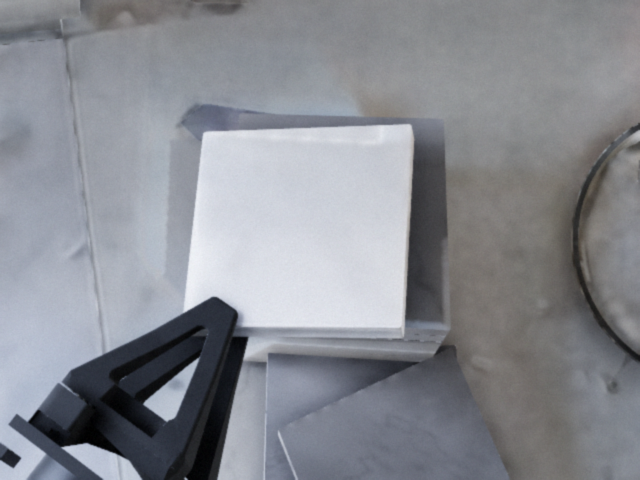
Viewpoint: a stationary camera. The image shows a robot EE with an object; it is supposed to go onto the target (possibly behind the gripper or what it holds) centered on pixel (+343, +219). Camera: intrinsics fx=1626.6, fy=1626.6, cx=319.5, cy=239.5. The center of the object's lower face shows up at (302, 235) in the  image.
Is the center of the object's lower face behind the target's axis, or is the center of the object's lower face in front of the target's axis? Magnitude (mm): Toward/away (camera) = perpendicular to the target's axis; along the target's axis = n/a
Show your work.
Bottom at (302, 235), target at (343, 219)
Gap along the axis ≈ 12.9 mm
Pushed straight on, it lands at (301, 242)
Its miss has a component of 30.3 px toward the viewer
Scale that way ≈ 2.02 px/mm
Offset = 30.3 / 2.02 = 15.0 mm
So: 15.0 mm in front

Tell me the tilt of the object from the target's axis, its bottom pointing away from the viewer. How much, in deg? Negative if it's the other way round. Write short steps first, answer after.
Bottom at (302, 235)
10 mm back along its center line: (299, 228)
If it were straight, that would be at (303, 229)
The difference has a component of 1.0 px away from the viewer
At about 2.09 px/mm, that's 1.0 / 2.09 = 0.5 mm
Its top leans asin(0.5 / 10) = 3° that way, so its bottom points toward the viewer
So: -3

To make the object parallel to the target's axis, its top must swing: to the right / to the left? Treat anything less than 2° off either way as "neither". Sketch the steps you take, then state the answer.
Bottom at (302, 235)
10 mm back along its center line: (299, 228)
If it were straight, that would be at (303, 229)
The difference has a component of 4.2 px to the left
At about 2.16 px/mm, that's 4.2 / 2.16 = 1.9 mm
Its top leans asin(1.9 / 10) = 11° that way, so its bottom points to the right
So: Right

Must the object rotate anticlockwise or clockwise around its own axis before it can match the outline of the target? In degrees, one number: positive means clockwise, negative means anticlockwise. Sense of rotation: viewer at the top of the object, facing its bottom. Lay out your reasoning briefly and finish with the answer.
Across its bottom, its midline runs from (196, 235) to (410, 235)
Matched to the target, that would run from (196, 237) to (410, 232)
So it's rolled about 1° clockwise
So: -1
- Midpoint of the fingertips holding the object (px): (233, 310)
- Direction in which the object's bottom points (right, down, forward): [0.13, 0.33, 0.93]
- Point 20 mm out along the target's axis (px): (345, 208)
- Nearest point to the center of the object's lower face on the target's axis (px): (344, 212)
